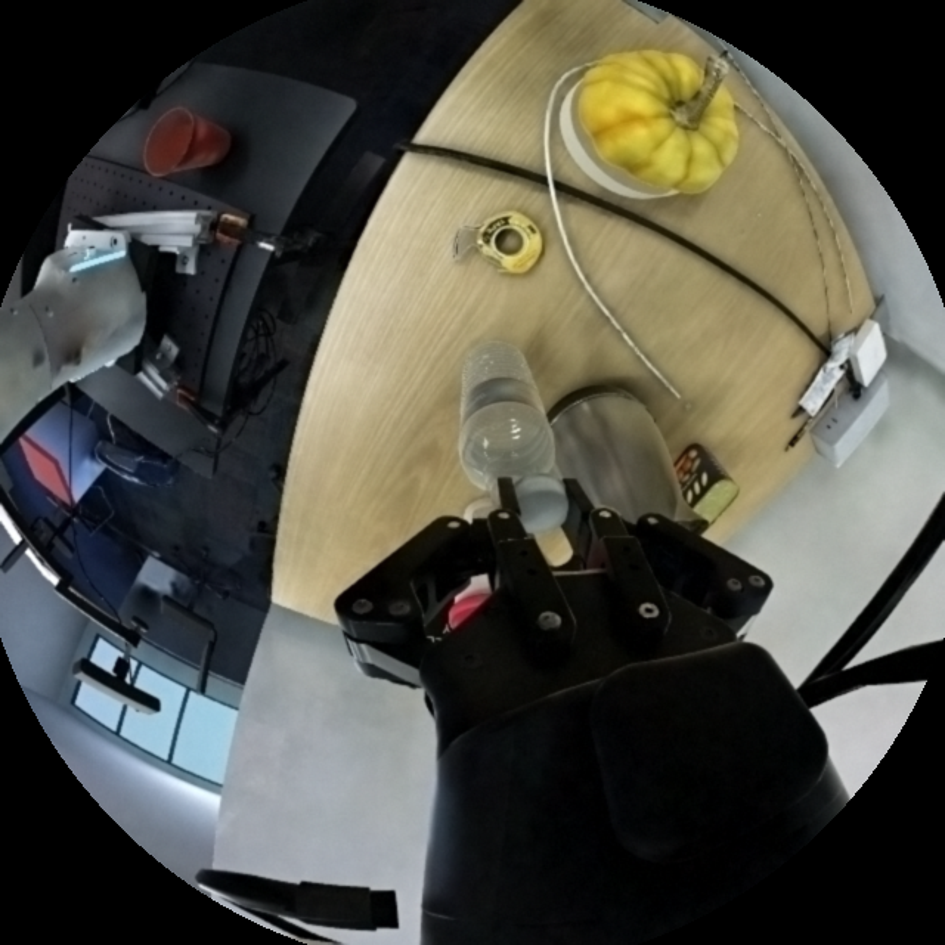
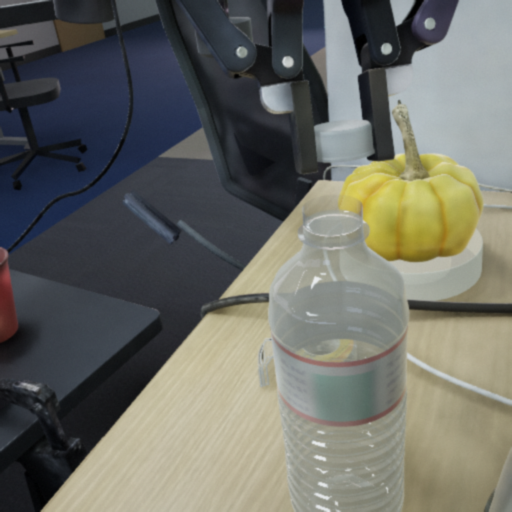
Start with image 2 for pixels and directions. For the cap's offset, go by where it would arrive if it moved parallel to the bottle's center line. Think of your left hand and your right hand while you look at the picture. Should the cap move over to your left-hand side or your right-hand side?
It should move over to the left-hand side.

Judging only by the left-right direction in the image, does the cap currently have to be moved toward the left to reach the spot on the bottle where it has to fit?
Yes

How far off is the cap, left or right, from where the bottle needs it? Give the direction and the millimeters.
5.2 mm right

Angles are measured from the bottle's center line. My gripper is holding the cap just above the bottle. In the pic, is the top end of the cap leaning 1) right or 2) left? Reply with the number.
2

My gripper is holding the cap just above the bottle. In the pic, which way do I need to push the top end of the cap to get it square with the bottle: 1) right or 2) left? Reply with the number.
1

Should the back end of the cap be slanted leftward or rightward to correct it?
It should be slanted rightward.

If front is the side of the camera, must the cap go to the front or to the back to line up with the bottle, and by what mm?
To the front, 19.5 mm.

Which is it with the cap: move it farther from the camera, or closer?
Move it closer to the camera, 19.5 mm.

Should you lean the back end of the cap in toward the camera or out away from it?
toward

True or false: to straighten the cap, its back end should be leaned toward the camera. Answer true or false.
true
